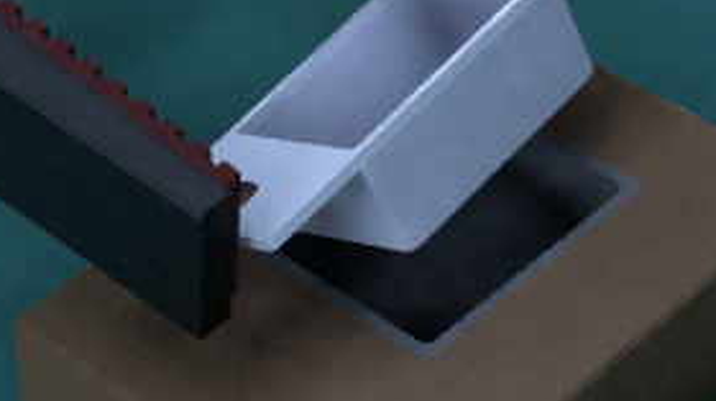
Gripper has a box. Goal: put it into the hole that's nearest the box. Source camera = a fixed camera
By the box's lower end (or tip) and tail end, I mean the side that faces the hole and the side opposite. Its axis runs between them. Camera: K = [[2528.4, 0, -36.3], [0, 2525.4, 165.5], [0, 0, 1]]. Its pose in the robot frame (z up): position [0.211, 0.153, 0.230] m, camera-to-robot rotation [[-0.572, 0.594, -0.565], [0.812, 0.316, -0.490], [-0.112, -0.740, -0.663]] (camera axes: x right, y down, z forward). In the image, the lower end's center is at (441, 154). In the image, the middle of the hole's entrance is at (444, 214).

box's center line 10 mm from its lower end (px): (401, 86)
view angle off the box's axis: 63 deg
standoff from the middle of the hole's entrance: 9.1 mm
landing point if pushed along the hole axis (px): (440, 211)
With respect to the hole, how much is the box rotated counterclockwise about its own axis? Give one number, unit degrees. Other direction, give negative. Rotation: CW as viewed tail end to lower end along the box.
-1
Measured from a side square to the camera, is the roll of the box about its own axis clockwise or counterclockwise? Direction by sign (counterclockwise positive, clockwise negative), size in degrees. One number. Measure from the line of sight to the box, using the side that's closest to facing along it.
31
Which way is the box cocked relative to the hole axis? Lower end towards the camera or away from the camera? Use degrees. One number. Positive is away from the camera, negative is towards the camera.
-11
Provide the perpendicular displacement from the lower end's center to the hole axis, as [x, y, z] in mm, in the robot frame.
[0.2, 0.6, 0.0]
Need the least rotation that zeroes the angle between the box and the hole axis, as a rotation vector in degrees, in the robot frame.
[-29, -3, 0]
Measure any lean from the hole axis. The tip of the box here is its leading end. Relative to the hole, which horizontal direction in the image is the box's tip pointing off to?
Right
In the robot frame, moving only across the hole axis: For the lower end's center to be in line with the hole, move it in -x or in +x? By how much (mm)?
0.2 mm +x
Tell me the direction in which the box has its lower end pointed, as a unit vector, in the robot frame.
[-0.05, 0.48, -0.88]
